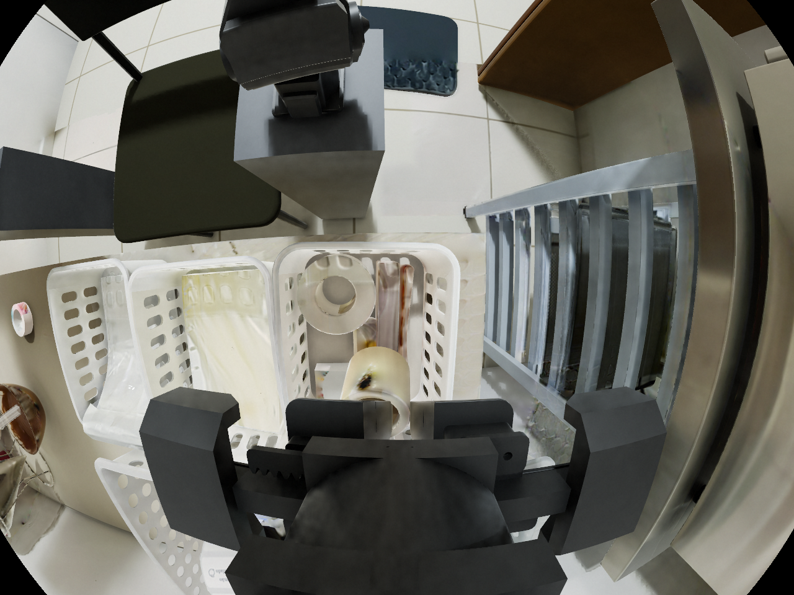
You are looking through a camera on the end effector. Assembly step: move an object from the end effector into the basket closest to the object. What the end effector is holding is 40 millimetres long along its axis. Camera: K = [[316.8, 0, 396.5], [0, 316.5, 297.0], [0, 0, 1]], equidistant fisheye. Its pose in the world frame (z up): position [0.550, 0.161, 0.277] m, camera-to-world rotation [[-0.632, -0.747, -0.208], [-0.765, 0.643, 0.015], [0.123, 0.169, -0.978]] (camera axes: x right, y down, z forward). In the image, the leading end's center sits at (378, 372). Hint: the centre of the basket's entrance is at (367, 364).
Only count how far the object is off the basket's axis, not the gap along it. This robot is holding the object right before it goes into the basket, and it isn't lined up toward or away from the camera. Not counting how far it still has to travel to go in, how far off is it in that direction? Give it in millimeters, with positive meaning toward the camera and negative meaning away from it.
-2.1 mm
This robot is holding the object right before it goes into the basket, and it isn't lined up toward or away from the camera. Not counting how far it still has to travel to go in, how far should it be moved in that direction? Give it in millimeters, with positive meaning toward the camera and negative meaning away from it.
+2.1 mm
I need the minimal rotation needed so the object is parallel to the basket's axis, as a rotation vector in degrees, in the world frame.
[15, 6, 0]
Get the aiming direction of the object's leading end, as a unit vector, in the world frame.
[0.10, -0.27, -0.96]
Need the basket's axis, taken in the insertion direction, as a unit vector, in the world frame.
[0.00, 0.00, -1.00]
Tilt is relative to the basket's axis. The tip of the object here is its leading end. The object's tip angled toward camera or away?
toward
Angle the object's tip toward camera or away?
away
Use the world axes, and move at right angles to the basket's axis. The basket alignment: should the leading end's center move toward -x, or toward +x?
+x
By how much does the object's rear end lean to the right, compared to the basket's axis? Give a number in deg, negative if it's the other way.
-9
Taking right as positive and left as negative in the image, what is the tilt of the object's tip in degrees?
9°
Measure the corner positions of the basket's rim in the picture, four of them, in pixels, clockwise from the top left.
(277, 248), (456, 250), (442, 449), (295, 454)
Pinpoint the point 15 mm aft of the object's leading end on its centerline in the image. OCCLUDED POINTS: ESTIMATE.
(376, 387)
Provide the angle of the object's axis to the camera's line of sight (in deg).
38
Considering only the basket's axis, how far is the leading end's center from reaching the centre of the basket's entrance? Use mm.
10.8 mm
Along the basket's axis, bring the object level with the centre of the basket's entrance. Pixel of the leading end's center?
(377, 366)
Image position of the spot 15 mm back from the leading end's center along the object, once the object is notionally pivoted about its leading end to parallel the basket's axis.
(380, 382)
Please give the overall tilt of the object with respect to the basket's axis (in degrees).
17
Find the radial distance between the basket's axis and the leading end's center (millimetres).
6.9
